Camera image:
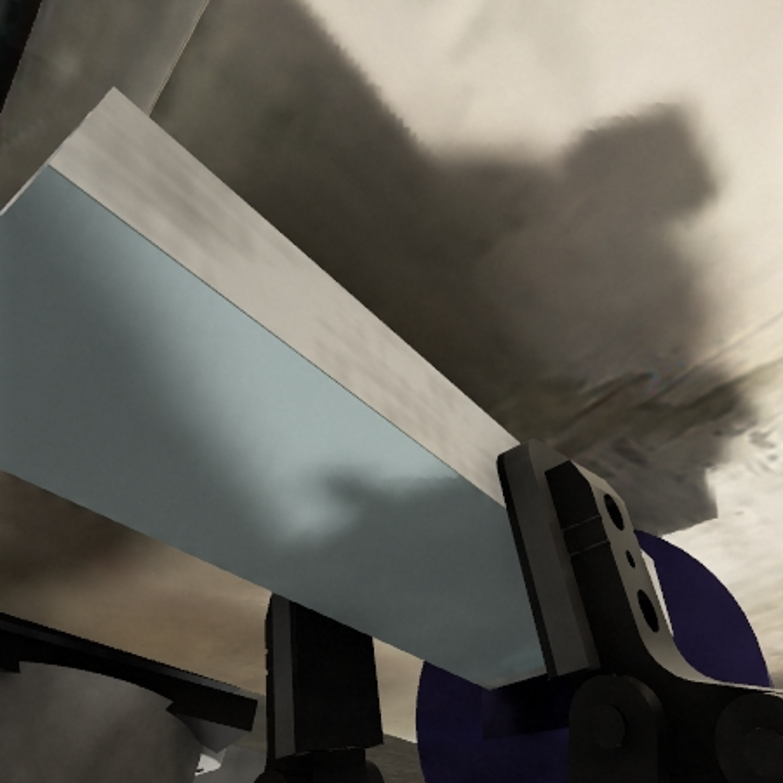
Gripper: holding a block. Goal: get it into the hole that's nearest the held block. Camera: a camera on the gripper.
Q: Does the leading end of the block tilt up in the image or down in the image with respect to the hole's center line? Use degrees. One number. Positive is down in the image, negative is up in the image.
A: -4

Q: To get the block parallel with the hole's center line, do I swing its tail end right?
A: yes

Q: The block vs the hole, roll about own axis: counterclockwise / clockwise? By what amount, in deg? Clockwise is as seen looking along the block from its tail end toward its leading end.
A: counterclockwise, 1°

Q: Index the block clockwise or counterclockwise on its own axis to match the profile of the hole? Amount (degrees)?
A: clockwise, 1°

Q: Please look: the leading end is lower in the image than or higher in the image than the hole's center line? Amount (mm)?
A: higher, 2.7 mm

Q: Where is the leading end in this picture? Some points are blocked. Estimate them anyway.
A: (568, 626)

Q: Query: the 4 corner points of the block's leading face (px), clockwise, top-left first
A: (484, 618), (652, 559), (673, 636), (489, 689)

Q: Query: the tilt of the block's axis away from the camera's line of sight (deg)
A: 34°

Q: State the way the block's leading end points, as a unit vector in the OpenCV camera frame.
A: [0.61, 0.54, 0.57]

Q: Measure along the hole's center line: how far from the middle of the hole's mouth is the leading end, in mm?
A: 25.3 mm

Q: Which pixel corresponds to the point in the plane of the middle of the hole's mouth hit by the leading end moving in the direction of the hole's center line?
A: (598, 665)
